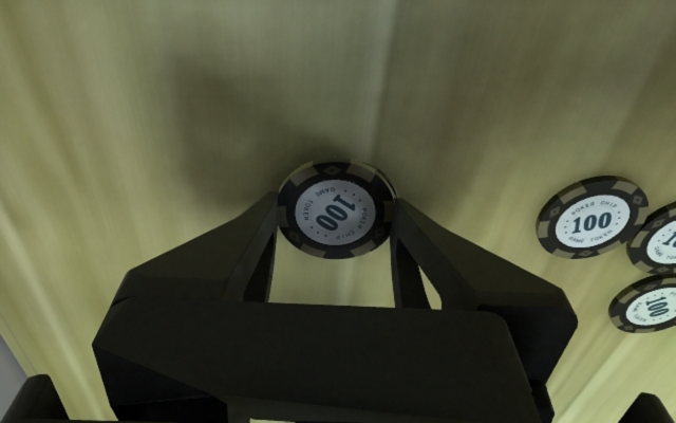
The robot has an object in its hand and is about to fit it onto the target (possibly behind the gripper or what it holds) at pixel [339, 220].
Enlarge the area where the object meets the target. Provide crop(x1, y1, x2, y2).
crop(210, 70, 420, 280)
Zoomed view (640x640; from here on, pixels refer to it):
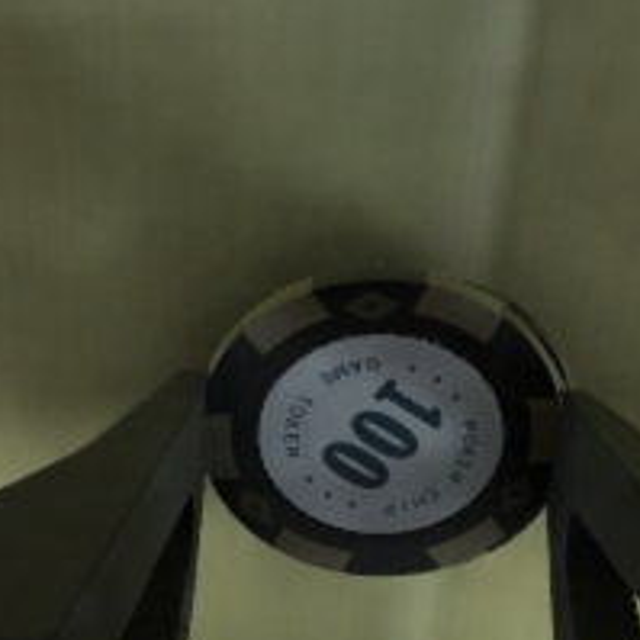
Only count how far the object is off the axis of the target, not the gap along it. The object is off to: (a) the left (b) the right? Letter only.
a
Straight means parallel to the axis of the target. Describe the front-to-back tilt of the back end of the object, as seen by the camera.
Leaning toward the camera
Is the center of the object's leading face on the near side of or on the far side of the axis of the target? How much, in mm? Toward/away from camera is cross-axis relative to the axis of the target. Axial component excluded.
8.0 mm to the near side
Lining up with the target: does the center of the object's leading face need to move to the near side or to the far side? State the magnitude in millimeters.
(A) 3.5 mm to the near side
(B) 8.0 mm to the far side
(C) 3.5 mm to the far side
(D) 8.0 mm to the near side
B
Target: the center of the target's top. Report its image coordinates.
[394, 457]
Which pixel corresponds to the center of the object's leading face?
[380, 422]
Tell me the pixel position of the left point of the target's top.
[220, 461]
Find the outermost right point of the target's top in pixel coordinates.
[567, 454]
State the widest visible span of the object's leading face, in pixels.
360
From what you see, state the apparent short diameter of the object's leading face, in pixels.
294
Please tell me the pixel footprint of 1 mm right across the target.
8.6
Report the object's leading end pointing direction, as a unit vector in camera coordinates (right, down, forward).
[-0.01, -0.58, 0.81]
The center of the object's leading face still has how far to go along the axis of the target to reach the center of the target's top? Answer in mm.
2.9 mm
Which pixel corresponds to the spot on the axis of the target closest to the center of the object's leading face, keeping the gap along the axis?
[394, 474]
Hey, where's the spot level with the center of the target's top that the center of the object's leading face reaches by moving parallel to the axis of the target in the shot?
[380, 405]
